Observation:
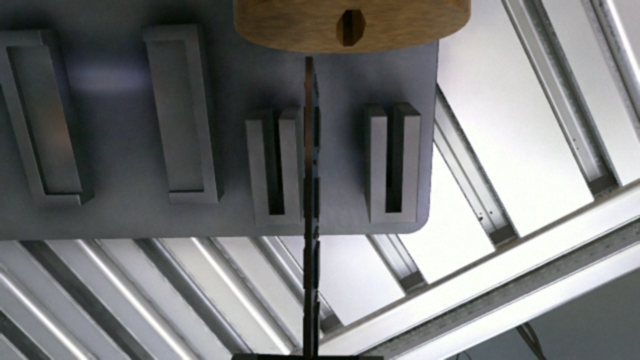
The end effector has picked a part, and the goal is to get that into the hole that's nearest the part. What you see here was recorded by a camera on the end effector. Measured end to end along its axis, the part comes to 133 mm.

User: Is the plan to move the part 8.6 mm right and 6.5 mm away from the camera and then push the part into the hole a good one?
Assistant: Not yet. Swing the part's tail end 4 degrees away from the camera, pivoting on its leading end. Then make that move, and guide it straight in.
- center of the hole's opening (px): (350, 31)
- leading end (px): (313, 74)
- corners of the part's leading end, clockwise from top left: (305, 56), (312, 56), (318, 87), (313, 87)
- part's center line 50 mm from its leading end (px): (311, 297)
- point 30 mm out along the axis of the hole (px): (351, 159)
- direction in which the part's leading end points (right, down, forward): [0.01, -1.00, -0.03]
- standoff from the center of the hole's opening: 10.7 mm
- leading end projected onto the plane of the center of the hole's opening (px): (312, 24)
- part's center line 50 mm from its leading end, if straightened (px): (317, 292)
